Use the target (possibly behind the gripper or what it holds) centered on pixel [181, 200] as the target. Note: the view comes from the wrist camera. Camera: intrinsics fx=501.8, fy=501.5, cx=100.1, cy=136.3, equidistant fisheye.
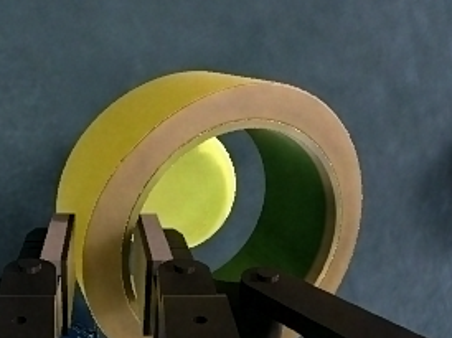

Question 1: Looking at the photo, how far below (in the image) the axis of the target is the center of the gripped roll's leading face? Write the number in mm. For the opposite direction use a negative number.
-3.2
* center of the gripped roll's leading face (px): (185, 198)
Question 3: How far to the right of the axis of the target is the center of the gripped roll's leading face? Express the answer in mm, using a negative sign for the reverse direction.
-0.9
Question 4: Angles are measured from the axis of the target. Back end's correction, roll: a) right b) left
b
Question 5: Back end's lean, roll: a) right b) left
a
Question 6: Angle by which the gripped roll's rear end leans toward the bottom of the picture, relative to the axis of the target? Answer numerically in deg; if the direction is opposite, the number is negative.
5
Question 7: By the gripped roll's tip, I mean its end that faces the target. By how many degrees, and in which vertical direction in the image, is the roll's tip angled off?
5° up
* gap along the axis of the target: 11.4 mm
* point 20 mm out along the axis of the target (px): (191, 211)
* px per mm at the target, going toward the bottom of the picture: 2.3
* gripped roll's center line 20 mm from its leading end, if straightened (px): (196, 211)
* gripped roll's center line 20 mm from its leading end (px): (205, 214)
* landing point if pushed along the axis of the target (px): (179, 192)
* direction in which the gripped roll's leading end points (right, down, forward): [-0.23, -0.18, 0.96]
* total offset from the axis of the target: 3.3 mm
